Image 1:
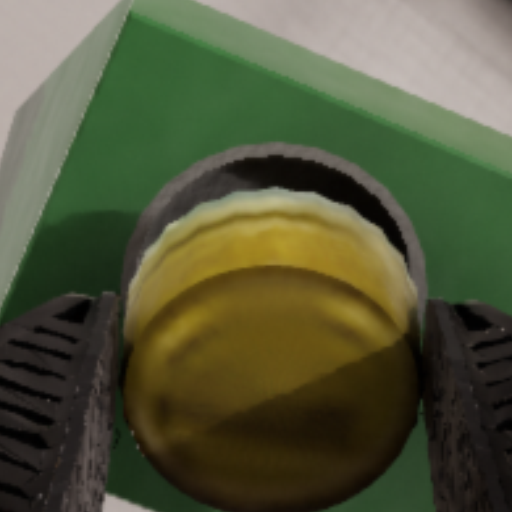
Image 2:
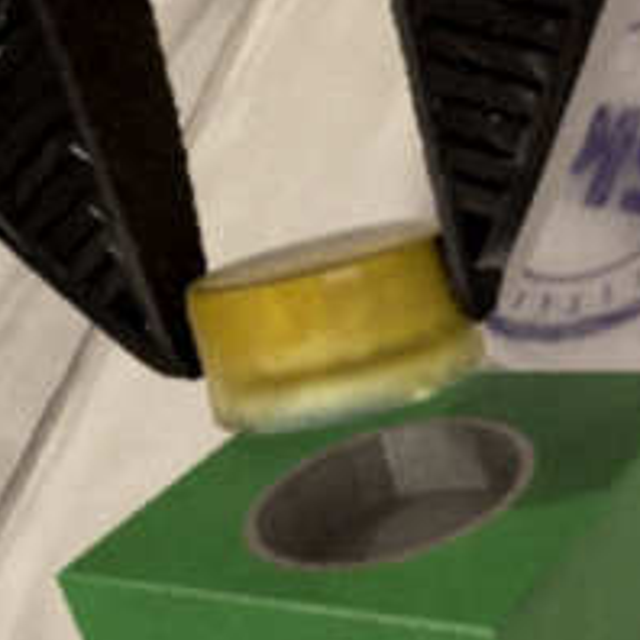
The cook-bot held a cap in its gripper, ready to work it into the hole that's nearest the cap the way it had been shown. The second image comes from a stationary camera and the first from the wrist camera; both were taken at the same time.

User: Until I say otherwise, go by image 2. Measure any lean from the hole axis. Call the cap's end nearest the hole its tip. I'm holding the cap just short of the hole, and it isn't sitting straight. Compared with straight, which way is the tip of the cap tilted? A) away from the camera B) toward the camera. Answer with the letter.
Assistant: B
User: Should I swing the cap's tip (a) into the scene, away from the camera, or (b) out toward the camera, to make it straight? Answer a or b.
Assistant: a
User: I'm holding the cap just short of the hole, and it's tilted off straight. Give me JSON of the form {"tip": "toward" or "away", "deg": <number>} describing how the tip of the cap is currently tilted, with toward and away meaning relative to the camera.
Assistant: {"tip": "toward", "deg": 8}
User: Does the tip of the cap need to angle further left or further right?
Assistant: Further right
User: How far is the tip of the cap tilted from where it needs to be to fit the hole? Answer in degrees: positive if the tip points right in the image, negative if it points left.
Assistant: -3°
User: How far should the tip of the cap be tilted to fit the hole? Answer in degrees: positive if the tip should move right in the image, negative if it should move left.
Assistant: +3°
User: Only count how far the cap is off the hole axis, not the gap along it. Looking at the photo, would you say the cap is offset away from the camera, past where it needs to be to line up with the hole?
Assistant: No
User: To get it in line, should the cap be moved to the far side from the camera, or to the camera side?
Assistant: To the far side from the camera, 2 mm.
